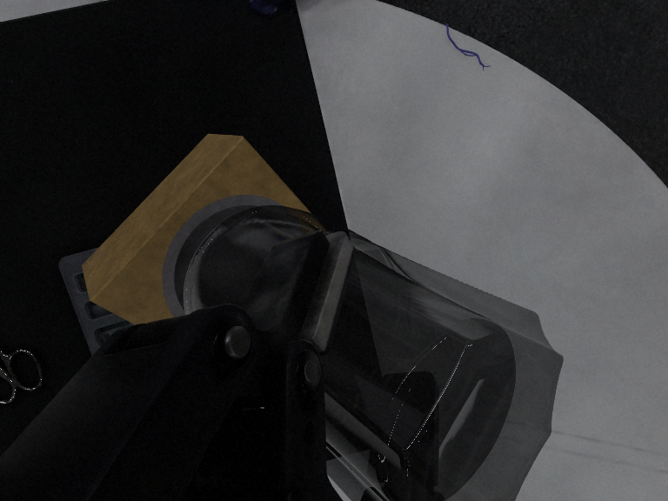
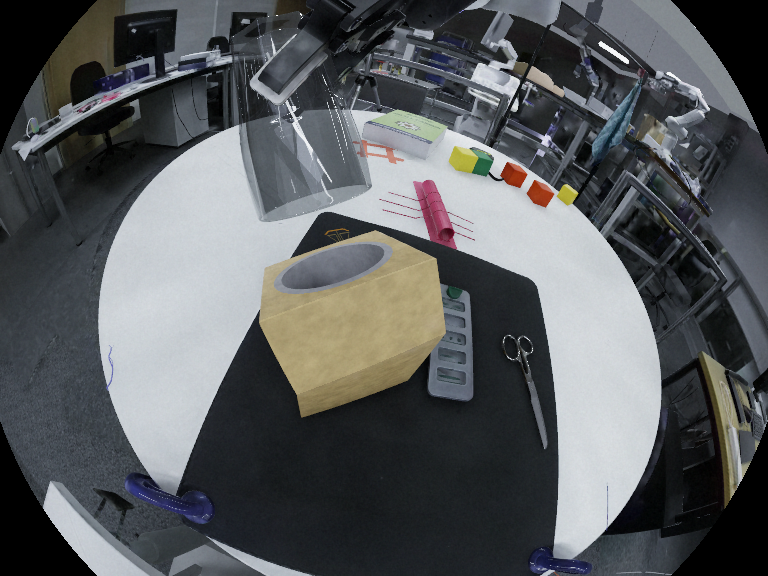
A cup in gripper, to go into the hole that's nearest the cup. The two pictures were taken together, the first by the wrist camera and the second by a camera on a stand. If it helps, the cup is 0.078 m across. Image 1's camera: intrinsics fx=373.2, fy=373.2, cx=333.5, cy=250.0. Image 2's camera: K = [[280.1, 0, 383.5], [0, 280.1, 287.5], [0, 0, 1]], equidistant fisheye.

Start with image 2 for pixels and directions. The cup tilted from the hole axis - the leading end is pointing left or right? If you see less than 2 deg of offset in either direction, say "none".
none

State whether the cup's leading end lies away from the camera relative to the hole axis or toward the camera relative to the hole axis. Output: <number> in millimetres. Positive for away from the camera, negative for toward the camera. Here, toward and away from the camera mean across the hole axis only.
-12.9

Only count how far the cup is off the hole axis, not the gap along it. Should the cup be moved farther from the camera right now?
Yes

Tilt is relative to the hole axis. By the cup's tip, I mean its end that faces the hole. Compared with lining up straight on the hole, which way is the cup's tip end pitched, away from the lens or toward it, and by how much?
Away from the lens, 4°

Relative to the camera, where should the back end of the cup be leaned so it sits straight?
Away from the camera

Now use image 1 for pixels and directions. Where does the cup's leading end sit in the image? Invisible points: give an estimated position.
[268, 286]

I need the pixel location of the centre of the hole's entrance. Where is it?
[244, 271]

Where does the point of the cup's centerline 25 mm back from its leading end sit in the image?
[292, 303]

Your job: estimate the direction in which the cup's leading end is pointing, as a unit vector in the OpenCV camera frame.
[-0.56, -0.21, 0.80]

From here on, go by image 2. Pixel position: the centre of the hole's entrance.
[331, 263]

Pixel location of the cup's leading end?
[314, 200]

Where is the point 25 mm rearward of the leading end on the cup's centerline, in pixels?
[304, 164]

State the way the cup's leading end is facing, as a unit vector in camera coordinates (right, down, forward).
[0.20, 0.85, 0.49]

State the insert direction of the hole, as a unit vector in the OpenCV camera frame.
[0.21, 0.88, 0.43]

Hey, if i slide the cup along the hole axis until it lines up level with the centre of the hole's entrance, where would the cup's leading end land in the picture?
[334, 268]

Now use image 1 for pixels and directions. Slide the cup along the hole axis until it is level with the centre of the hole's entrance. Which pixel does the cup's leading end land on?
[230, 257]

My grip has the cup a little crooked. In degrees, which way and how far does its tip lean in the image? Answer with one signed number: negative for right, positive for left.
-2°

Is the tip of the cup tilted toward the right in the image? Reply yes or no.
yes
